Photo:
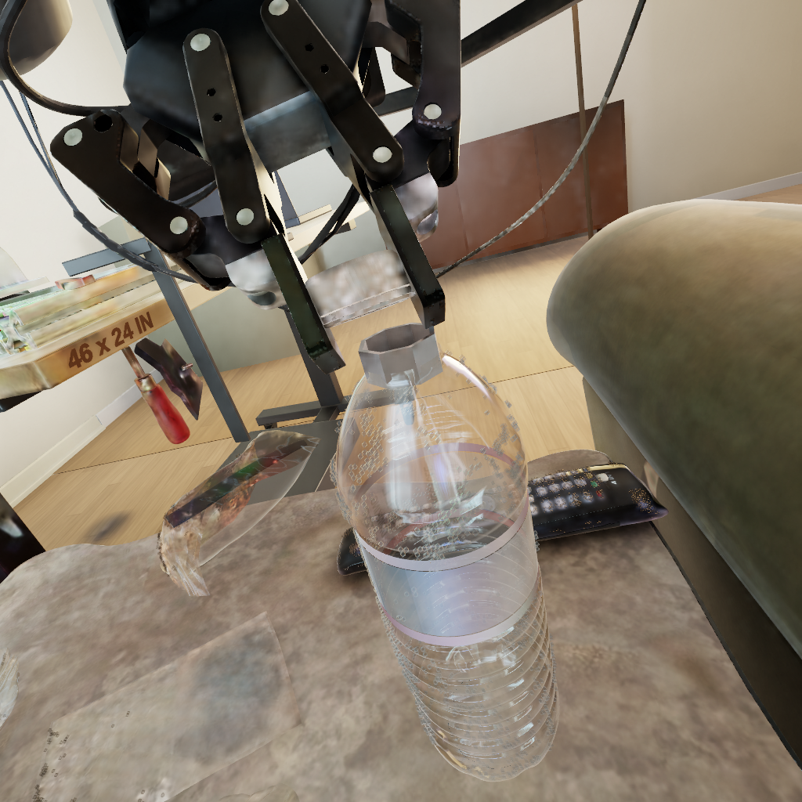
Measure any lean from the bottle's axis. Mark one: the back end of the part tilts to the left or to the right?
left

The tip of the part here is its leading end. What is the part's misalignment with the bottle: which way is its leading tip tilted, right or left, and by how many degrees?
Right, 5 degrees

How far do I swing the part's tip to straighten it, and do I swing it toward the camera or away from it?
15°, away from the camera

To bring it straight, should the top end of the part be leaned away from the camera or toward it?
Lean it 15 degrees toward the camera.

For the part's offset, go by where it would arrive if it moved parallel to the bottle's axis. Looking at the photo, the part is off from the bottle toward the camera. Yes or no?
Yes

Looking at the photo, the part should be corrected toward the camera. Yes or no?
No

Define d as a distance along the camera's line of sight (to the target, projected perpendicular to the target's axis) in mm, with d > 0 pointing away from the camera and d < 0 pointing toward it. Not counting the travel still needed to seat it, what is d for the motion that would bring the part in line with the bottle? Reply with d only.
2.3

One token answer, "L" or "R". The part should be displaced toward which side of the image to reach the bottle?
R

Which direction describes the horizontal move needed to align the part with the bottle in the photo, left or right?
Right
